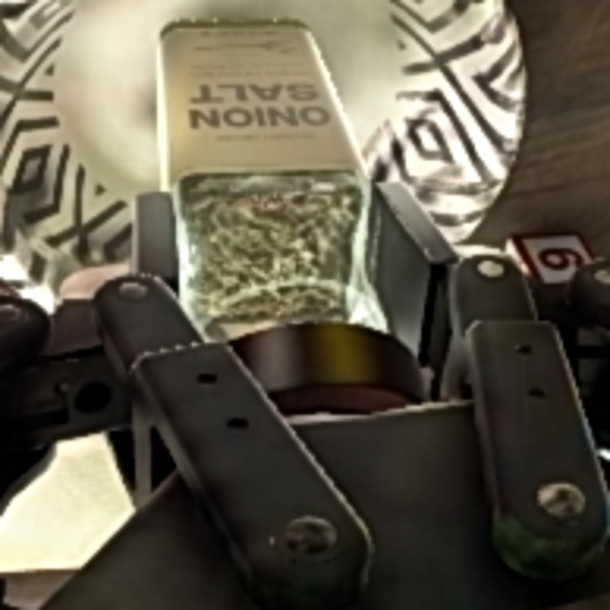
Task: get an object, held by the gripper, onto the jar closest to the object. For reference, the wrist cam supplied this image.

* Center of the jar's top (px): (286, 353)
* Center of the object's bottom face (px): (296, 402)
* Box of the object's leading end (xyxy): [167, 319, 422, 467]
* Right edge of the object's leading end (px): (422, 378)
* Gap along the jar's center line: 14.3 mm
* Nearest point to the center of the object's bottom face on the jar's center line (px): (297, 413)
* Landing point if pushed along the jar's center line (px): (284, 342)
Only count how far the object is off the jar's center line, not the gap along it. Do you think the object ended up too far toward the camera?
Yes
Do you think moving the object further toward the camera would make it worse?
Yes
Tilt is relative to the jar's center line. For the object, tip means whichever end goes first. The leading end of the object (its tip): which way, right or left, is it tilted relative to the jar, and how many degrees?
Right, 2°
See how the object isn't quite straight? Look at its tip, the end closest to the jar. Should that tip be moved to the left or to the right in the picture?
Left
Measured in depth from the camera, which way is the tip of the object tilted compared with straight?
Toward the camera
